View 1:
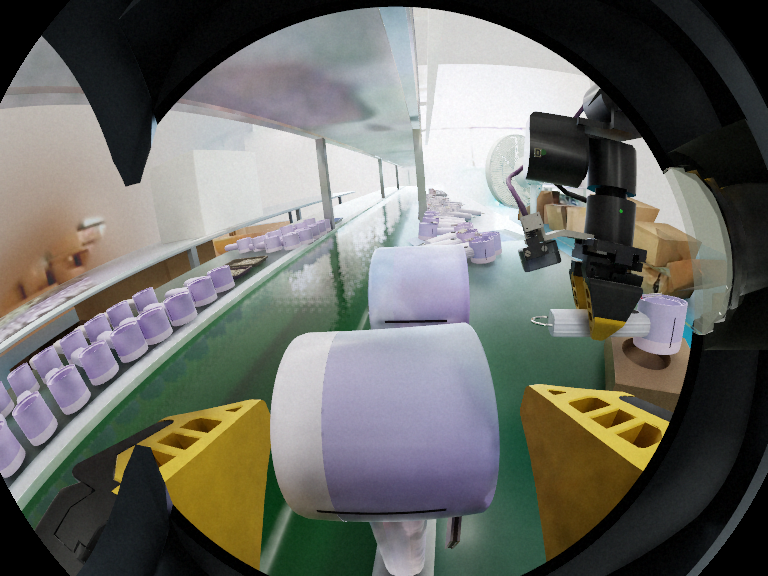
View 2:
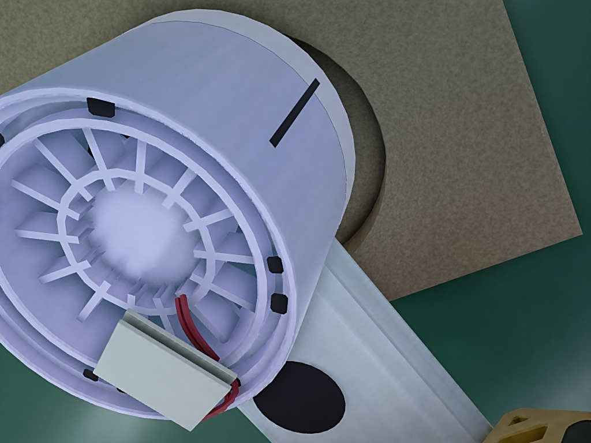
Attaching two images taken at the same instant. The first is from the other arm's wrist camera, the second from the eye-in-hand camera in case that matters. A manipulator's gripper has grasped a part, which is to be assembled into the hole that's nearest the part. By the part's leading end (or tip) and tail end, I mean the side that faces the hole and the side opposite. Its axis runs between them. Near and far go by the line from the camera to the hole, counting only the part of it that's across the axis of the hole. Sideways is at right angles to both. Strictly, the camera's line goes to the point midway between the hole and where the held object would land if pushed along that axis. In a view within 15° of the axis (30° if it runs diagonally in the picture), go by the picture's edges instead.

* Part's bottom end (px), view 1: (656, 345)
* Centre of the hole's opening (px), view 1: (646, 352)
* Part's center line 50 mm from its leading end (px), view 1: (662, 302)
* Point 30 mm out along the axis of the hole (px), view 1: (654, 330)
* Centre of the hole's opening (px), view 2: (248, 170)
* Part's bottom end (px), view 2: (221, 148)
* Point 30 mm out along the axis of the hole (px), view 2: (222, 209)
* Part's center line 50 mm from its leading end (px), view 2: (119, 263)
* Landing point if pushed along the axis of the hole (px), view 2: (231, 137)
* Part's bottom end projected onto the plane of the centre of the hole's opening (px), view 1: (653, 353)

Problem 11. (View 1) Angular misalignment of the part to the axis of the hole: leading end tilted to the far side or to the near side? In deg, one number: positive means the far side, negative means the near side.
-7.9

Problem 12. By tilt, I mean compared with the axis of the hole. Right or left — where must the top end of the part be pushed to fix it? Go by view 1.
It must be pushed to the right.
